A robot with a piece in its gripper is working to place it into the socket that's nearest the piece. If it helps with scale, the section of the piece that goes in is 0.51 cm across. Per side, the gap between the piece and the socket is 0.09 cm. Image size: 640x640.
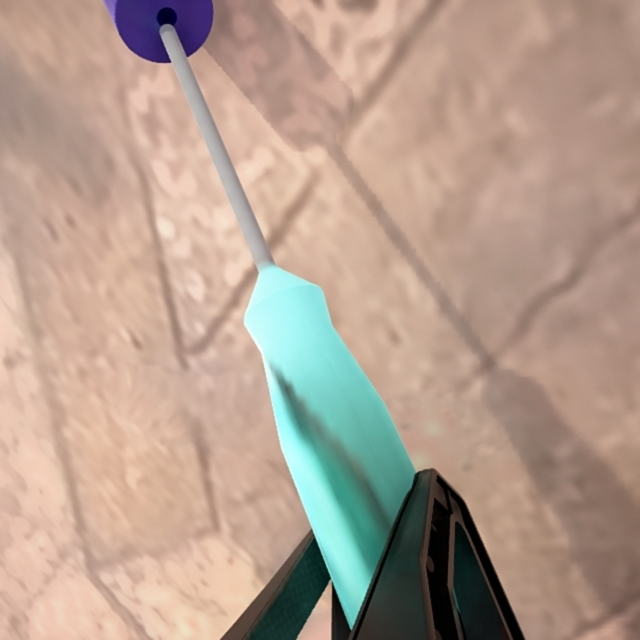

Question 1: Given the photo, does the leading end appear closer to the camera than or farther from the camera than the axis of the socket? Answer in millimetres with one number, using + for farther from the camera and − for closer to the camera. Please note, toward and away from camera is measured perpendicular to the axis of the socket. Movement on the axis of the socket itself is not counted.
1.8
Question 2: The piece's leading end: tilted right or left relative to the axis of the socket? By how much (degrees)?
5° right
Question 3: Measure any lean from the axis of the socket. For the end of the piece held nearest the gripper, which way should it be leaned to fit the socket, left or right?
right
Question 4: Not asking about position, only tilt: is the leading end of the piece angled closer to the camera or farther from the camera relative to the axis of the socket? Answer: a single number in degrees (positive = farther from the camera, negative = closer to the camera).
-4
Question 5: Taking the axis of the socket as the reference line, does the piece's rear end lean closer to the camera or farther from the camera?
Farther
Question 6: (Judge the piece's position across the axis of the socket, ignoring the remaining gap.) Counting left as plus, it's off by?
2.1 mm
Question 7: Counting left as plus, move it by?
-2.1 mm
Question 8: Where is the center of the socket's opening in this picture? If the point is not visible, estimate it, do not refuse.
(166, 17)
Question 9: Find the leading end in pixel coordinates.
(167, 31)
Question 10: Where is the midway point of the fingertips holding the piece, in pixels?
(384, 512)
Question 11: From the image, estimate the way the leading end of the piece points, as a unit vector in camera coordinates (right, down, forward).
[-0.39, -0.87, 0.30]
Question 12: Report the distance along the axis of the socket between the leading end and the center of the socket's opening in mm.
3.2 mm
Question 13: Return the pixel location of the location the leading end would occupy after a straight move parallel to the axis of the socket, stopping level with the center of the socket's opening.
(164, 25)
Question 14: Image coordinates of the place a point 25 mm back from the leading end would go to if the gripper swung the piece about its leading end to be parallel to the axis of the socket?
(193, 79)
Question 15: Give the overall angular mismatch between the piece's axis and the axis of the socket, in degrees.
6
